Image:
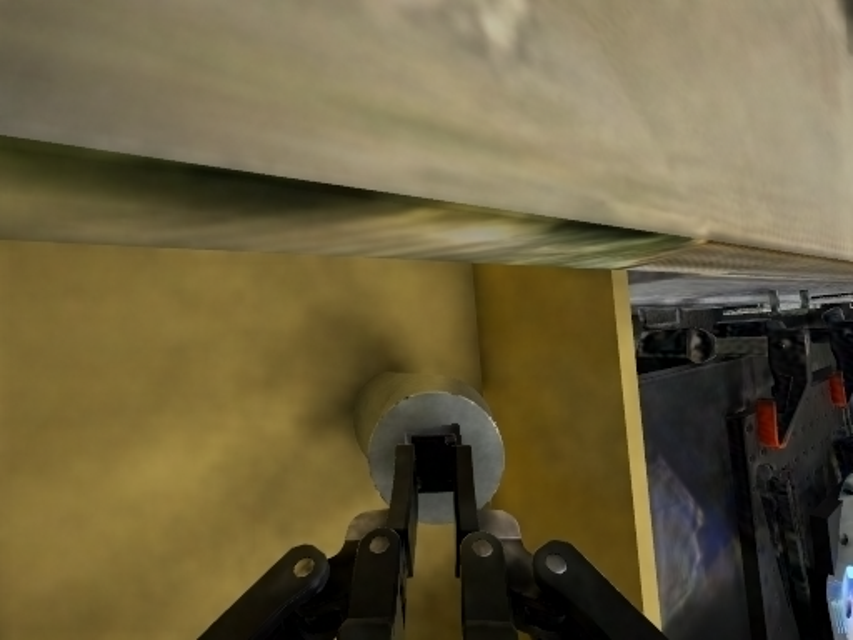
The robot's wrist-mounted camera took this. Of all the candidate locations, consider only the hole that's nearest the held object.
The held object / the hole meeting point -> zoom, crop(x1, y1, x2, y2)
crop(340, 380, 510, 550)
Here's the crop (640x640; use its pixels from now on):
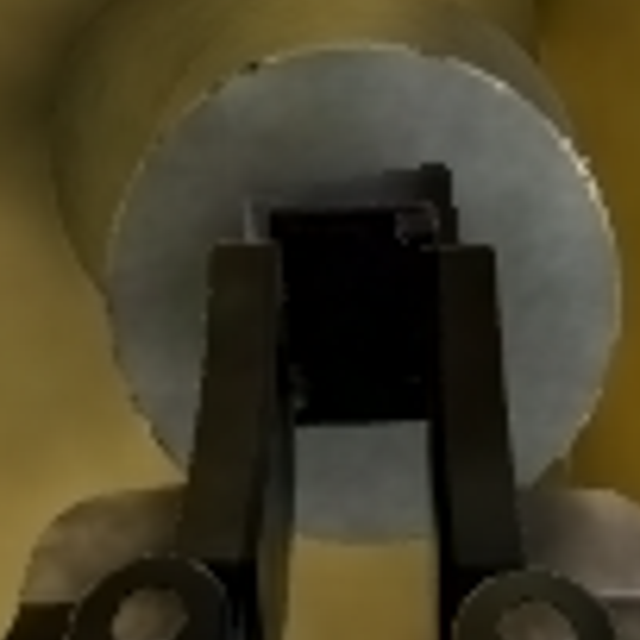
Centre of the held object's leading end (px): [350, 299]
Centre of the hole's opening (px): [361, 298]
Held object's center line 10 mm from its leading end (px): [351, 348]
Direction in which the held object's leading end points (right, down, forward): [0.01, -0.14, 0.99]
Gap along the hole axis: 4 mm
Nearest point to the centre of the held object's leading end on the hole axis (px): [360, 314]
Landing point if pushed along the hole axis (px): [351, 283]
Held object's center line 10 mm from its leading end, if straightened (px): [348, 340]
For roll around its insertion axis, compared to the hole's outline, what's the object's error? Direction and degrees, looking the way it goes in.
Clockwise 9°
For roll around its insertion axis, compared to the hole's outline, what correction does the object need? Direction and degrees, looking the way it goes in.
Counterclockwise 9°
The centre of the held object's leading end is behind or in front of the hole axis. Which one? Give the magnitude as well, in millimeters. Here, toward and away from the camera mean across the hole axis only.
In front, 2 mm
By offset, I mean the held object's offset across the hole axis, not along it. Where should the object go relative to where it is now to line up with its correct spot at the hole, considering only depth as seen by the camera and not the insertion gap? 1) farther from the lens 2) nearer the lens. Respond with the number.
1
